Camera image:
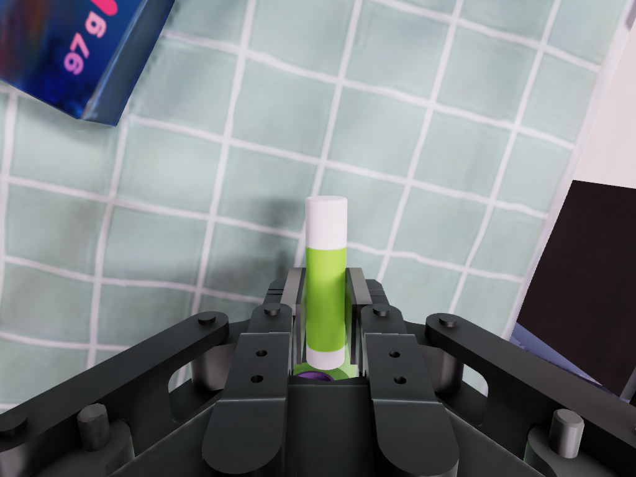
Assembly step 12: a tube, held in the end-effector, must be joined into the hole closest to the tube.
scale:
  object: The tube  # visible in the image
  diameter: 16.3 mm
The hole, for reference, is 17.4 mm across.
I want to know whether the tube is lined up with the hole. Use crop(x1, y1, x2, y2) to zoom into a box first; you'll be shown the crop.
crop(180, 210, 420, 450)
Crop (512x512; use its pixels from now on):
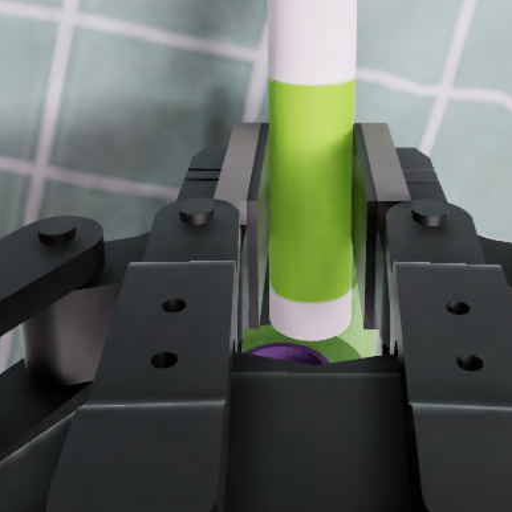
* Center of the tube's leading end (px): (310, 320)
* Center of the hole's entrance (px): (281, 373)
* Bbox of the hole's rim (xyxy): [236, 346, 326, 402]
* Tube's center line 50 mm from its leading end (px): (311, 79)
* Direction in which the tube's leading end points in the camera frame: [0.00, 0.97, 0.22]
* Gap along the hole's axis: 7 mm
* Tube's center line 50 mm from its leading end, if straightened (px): (311, 81)
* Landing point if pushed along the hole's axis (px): (310, 352)
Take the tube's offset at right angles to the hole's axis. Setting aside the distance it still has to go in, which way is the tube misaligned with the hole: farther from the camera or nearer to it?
Farther
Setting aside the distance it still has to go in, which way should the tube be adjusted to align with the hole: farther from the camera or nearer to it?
Nearer
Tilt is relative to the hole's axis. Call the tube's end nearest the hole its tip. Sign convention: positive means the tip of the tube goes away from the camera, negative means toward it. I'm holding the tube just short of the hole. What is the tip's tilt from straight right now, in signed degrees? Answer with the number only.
-2.1
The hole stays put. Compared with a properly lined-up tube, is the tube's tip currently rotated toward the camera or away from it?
The tip is rotated 2.1° toward the camera.
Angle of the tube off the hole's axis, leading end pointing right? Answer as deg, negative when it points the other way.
0.0
